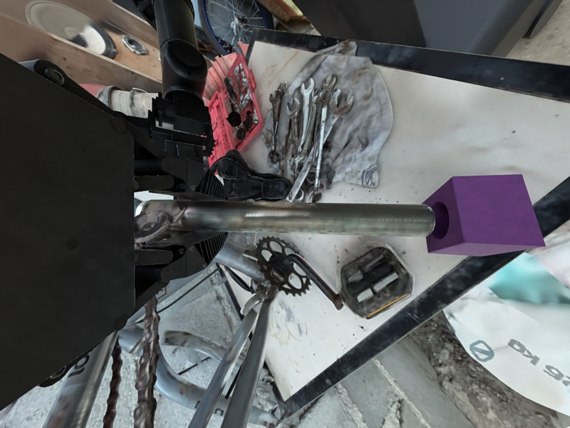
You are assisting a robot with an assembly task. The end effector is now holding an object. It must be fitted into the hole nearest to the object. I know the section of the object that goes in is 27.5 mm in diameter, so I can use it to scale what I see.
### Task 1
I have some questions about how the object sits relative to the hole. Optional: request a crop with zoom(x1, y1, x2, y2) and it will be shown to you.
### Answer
zoom(280, 140, 460, 320)
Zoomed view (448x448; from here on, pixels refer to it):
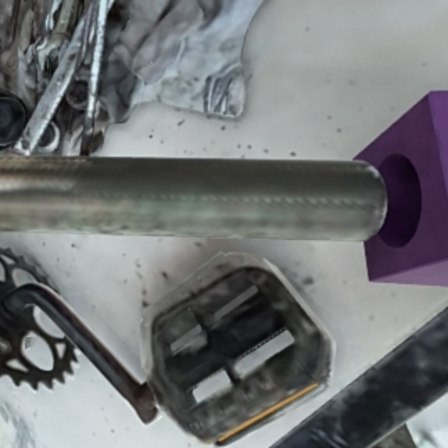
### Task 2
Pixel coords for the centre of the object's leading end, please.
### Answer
(357, 201)
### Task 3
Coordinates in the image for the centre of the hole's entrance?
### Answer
(393, 200)
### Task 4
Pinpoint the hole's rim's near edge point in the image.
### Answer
(422, 201)
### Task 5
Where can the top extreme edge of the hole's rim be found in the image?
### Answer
(394, 153)
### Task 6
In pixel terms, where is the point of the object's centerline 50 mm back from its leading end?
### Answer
(206, 197)
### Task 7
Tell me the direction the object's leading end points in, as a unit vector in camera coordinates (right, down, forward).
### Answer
[1.00, 0.02, -0.07]
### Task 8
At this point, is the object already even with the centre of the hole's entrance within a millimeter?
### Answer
no
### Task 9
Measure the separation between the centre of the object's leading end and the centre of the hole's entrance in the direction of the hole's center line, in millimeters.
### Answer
11.1 mm
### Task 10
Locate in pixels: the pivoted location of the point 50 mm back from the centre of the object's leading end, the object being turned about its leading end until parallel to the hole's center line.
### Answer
(199, 197)
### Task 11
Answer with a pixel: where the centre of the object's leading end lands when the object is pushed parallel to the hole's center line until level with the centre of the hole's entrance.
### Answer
(396, 201)
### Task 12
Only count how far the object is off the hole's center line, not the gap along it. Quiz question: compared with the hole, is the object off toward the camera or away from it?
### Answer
Toward it
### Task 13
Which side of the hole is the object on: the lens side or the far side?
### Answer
the lens side
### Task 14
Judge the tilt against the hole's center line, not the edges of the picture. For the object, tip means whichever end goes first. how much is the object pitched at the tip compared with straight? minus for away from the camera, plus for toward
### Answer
-11°
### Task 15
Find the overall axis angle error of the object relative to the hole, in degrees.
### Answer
11°
